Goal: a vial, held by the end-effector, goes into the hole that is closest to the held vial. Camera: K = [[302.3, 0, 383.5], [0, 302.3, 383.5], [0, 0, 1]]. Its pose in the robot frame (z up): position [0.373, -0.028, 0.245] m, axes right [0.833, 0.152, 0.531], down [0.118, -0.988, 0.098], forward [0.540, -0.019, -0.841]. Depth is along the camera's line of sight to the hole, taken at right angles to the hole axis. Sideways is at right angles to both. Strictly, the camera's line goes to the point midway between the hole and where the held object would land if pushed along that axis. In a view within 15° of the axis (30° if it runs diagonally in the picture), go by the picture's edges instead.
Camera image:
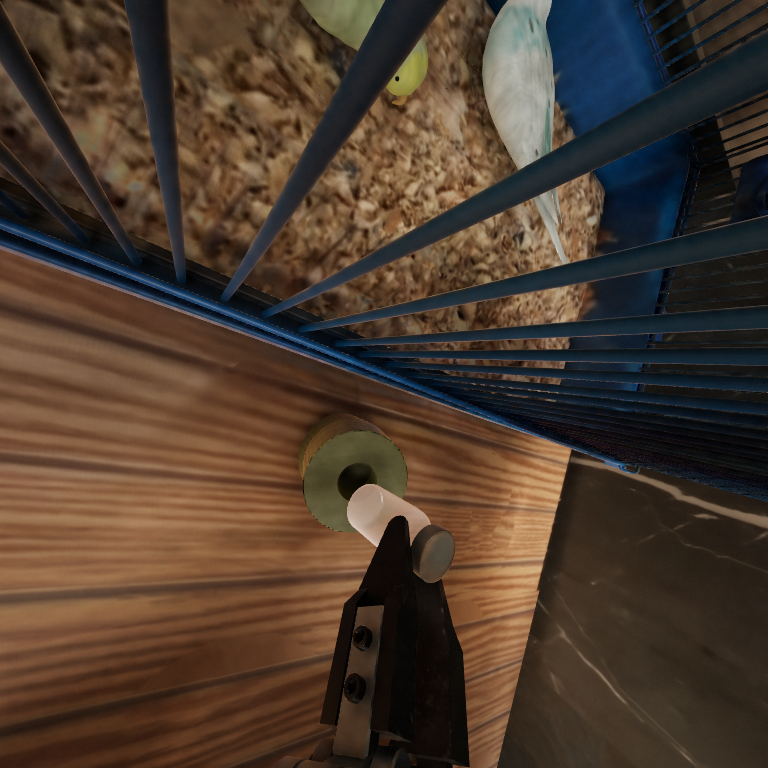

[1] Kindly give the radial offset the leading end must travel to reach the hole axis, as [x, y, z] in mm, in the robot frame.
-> [1.4, -1.1, 0.4]
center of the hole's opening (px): (357, 482)
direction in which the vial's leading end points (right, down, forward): [-0.59, -0.06, 0.80]
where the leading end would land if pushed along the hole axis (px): (355, 480)
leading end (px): (365, 505)
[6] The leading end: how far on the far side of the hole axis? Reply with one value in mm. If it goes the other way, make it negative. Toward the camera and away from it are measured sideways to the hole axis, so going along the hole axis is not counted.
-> -2
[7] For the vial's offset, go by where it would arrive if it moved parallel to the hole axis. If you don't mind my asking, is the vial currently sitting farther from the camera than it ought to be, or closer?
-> closer
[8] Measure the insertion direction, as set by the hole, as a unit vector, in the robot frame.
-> [0.30, 0.04, -0.95]
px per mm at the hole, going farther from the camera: 1.5
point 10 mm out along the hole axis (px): (360, 489)
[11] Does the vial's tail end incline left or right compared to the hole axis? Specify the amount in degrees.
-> right, 21°
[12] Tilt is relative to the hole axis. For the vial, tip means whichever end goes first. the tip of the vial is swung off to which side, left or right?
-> left
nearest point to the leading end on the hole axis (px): (367, 507)
